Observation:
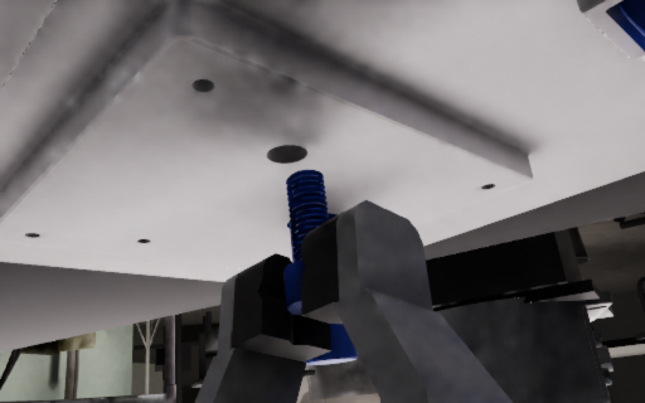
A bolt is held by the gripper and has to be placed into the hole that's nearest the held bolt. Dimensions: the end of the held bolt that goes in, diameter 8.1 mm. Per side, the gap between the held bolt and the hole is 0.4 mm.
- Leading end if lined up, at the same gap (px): x=289, y=182
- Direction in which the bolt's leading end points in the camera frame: [-0.12, -0.89, 0.44]
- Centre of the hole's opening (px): x=287, y=154
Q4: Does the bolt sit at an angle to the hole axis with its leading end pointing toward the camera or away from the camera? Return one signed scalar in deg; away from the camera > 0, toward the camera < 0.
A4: 5
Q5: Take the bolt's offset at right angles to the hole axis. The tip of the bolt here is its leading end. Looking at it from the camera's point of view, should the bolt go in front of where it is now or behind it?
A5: behind
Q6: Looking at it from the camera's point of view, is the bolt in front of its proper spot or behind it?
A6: front
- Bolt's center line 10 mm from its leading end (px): x=309, y=220
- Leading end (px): x=304, y=178
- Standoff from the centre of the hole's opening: 7 mm
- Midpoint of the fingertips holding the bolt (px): x=315, y=245
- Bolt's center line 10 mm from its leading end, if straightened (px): x=308, y=222
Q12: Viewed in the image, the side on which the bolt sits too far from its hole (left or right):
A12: Right
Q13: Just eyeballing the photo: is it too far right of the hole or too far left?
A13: It's too far right.
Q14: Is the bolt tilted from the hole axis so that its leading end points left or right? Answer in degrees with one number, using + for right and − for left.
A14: -1
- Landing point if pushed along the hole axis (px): x=302, y=149
